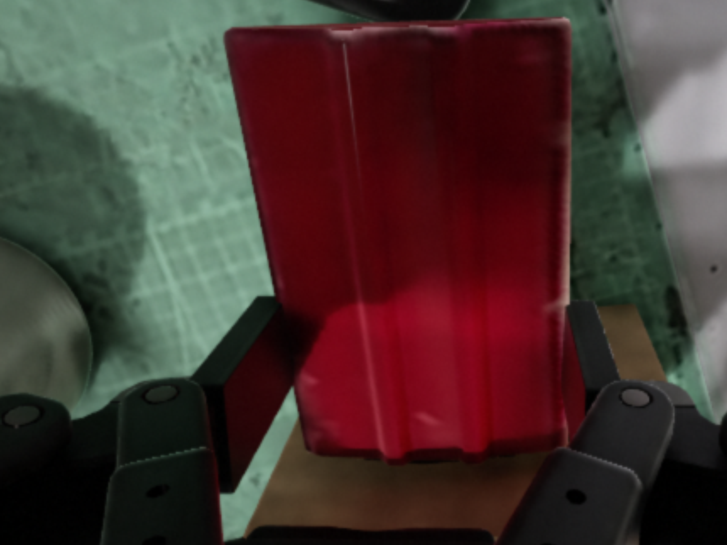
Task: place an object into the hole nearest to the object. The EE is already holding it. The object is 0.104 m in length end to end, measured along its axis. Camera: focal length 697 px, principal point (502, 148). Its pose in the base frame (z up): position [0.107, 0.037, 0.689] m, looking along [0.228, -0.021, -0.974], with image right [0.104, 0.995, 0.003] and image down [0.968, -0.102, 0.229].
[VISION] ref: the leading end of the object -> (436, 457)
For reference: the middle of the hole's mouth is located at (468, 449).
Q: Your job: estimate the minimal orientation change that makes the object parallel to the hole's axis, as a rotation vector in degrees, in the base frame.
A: [0, -11, 4]
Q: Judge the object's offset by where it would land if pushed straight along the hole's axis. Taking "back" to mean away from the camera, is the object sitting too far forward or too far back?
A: too far forward
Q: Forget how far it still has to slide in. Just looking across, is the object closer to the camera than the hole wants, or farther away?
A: closer
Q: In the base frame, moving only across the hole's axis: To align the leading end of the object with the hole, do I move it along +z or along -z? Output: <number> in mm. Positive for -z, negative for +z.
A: +7.3
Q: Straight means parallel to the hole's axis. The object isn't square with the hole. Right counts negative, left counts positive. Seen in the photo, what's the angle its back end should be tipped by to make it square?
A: 2.2°
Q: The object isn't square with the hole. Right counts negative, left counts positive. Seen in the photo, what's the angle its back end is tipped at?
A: -2.2°
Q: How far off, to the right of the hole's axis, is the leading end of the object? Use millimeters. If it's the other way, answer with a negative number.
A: -8.0
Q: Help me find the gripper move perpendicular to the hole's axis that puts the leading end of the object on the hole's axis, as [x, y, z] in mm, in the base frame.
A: [0.0, 7.0, -7.3]
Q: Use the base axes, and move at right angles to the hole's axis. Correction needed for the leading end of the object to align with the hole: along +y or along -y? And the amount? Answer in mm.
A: +y, 7.0 mm
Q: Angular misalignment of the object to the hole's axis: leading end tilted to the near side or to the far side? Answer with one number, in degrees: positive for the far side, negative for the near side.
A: +11.5
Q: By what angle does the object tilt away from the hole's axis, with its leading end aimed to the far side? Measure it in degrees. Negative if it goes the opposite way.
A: +11.5
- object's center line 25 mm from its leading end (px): (428, 375)
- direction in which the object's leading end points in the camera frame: [0.03, 0.91, 0.41]
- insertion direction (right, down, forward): [0.10, 0.97, 0.23]
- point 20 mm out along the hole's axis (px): (459, 377)
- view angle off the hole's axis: 54.0 degrees
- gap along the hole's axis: 4.0 mm
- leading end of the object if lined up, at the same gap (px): (466, 435)
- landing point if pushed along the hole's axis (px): (438, 472)
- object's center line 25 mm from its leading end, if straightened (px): (422, 362)
